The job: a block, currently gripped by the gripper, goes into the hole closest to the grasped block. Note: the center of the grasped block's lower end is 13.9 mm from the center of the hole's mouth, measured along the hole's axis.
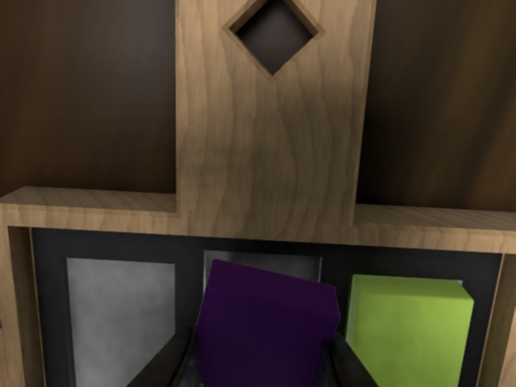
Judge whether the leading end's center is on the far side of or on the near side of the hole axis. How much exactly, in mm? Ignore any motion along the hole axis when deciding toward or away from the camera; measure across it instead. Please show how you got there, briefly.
Leading end at (259, 319), hole at (260, 306)
Gap along the axis ≈ 13.9 mm
Pushed straight in, it lands at (261, 290)
Its miss has a component of 16.0 px to the near side
Scale that way ≈ 3.5 px/mm
Offset = 16.0 / 3.5 = 4.6 mm
Final answer: Near side, 4.6 mm

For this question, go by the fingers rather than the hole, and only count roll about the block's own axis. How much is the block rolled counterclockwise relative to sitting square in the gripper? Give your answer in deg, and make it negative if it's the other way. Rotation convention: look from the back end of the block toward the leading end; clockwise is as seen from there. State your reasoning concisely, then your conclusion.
Across its leading end, its midline runs from (200, 306) to (317, 332)
Square in the fingers, that would run from (199, 316) to (319, 322)
So it's rolled about 12° clockwise
Final answer: -12

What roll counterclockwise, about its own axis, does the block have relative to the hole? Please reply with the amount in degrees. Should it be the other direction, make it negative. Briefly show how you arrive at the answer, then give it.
Across its leading end, its midline runs from (200, 306) to (317, 332)
Matched to the hole, that would run from (199, 316) to (319, 322)
So it's rolled about 12° clockwise
Final answer: -12

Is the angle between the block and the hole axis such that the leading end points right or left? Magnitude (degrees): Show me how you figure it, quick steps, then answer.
Leading end at (259, 319)
10 mm back along its center line: (257, 351)
If it were straight, that would be at (257, 345)
The difference has a component of 0.7 px right
At about 4.84 px/mm, that's 0.7 / 4.84 = 0.1 mm
Its back end leans asin(0.1 / 10) = 1° that way, so its leading end points left
Final answer: Left, 1°

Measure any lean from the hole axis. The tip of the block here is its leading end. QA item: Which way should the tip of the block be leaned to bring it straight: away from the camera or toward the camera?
The tip should be leaned 8° away from the camera.

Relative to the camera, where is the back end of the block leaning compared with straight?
Away from the camera

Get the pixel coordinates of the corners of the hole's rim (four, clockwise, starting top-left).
(203, 249), (322, 256), (313, 359), (202, 353)

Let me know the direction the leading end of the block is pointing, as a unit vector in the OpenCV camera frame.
[0.04, -0.41, 0.91]

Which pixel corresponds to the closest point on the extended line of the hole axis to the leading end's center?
(257, 337)
